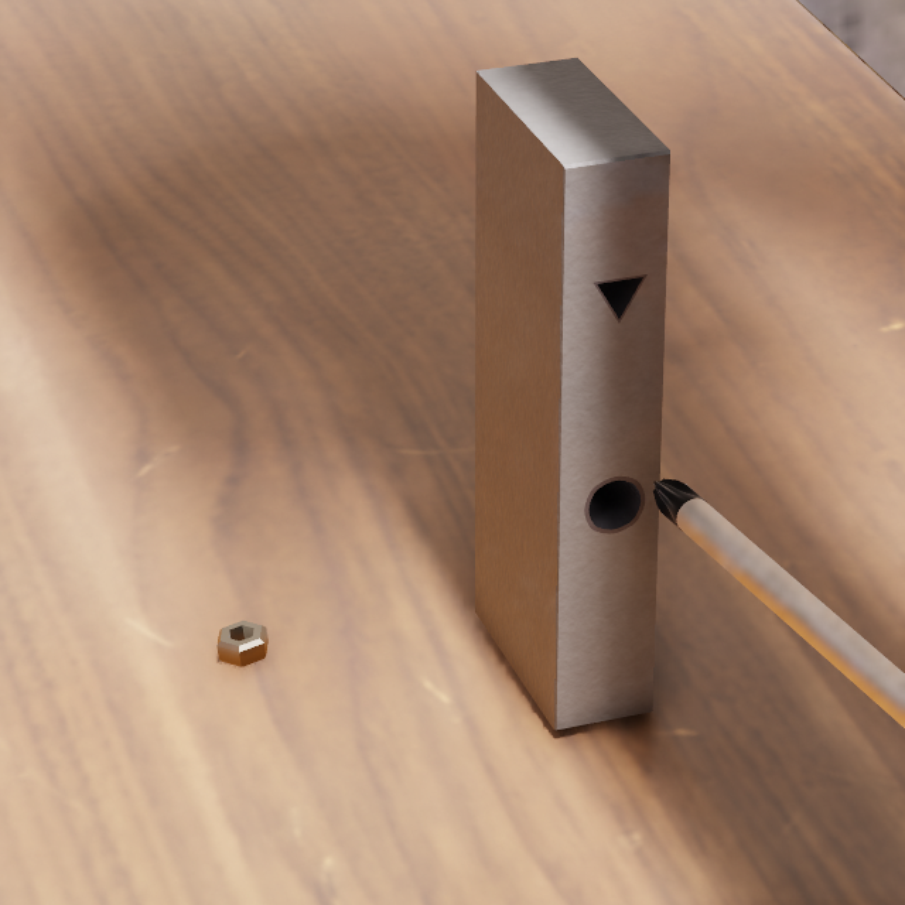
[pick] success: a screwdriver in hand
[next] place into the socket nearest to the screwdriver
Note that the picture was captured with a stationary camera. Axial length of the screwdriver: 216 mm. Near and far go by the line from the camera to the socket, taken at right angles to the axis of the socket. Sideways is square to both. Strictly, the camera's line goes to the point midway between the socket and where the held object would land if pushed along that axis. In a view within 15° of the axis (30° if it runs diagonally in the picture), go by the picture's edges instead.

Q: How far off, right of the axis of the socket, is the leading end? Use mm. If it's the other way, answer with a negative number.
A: 7.7
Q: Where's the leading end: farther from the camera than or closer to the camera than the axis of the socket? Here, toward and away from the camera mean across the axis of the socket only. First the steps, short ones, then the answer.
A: Leading end at (659, 485), socket at (614, 505)
Gap along the axis ≈ 9.8 mm
Pushed straight in, it lands at (636, 458)
Its miss has a component of 22.7 px closer to the camera
Scale that way ≈ 4.87 px/mm
Offset = 22.7 / 4.87 = 4.7 mm
Final answer: closer
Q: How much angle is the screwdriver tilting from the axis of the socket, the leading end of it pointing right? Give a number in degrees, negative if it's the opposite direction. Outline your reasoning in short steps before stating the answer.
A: Leading end at (659, 485)
50 mm back along its center line: (820, 628)
If it were straight, that would be at (783, 638)
The difference has a component of 35.4 px right
At about 6.62 px/mm, that's 35.4 / 6.62 = 5.3 mm
Its rear end leans asin(5.3 / 50) = 6° that way, so its leading end points left
Final answer: -6
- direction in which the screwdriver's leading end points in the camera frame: [-0.44, -0.42, 0.79]
